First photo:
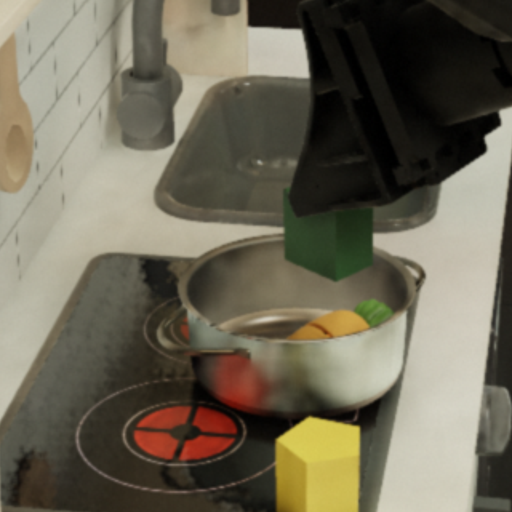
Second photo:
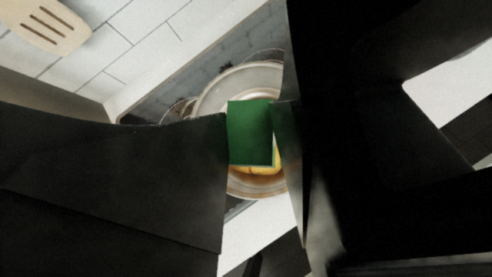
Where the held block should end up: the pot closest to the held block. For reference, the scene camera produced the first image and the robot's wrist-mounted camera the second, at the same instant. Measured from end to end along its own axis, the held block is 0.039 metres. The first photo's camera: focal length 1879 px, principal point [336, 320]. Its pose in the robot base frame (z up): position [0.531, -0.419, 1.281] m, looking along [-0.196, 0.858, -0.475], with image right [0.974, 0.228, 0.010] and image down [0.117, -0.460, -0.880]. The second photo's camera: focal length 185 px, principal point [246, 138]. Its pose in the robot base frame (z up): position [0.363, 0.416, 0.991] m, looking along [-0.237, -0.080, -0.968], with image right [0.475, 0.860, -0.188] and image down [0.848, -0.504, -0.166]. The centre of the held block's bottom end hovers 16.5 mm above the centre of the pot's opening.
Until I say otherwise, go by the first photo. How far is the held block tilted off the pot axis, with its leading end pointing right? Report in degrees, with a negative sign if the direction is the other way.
1
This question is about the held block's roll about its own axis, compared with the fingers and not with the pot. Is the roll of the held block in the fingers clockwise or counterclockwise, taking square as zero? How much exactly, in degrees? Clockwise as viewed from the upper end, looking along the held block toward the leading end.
11 deg clockwise
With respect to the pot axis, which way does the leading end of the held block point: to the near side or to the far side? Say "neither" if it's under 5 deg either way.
neither
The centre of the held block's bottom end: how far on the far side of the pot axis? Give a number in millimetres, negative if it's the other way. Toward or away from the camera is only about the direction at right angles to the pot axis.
-7
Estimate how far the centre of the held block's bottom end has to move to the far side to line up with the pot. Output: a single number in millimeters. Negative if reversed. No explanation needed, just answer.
7
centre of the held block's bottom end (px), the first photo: [328, 262]
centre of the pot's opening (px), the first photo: [297, 284]
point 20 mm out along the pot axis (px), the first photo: [297, 249]
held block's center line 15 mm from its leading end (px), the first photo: [328, 235]
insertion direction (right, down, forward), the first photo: [-0.01, 0.88, 0.47]
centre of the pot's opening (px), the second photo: [254, 126]
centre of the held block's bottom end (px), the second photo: [257, 142]
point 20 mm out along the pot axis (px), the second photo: [250, 120]
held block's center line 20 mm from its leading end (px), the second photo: [253, 137]
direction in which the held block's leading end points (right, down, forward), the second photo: [0.19, 0.18, 0.96]
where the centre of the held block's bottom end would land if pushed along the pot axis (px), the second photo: [260, 145]
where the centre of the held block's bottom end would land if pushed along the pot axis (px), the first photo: [328, 291]
